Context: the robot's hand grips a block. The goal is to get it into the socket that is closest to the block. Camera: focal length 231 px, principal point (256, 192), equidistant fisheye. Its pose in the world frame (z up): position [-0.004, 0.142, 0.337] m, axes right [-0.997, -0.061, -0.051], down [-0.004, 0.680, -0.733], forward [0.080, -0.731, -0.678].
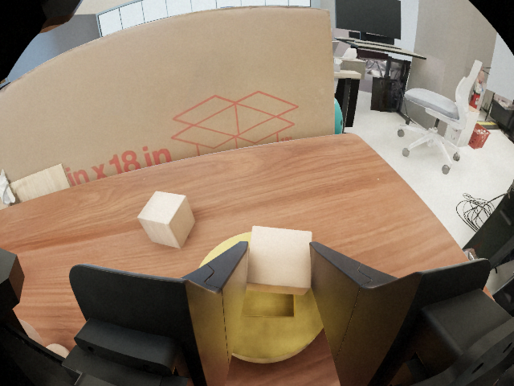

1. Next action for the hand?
Swing the block's tail end 3 degrees left and 11 degrees away from the camera, pivoting on its bottom. Twist it 4 degrees counterclockwise, as seen from its tail end. Shift the block 7.8 mm left and 7.2 mm toward the camera. Then guide it straight in.
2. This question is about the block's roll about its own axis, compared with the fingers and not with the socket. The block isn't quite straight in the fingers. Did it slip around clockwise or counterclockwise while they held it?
It slipped around clockwise, 6 degrees.
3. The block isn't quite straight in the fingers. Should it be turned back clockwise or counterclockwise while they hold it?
It should be turned back counterclockwise, 6 degrees.
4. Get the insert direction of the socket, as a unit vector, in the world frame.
[0.00, 0.00, -1.00]
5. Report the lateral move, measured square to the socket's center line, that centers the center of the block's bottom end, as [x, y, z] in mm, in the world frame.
[7.5, 7.5, 0.0]
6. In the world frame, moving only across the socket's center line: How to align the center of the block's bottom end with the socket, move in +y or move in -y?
+y
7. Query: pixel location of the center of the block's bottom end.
(277, 266)
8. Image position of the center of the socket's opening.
(262, 286)
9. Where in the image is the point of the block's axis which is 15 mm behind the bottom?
(280, 256)
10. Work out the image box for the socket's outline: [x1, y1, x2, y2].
[226, 258, 295, 316]
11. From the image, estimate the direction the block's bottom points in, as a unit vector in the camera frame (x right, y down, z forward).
[-0.01, 0.59, 0.81]
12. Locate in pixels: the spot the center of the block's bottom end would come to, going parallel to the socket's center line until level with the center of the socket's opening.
(277, 274)
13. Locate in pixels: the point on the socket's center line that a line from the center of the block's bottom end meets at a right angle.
(261, 279)
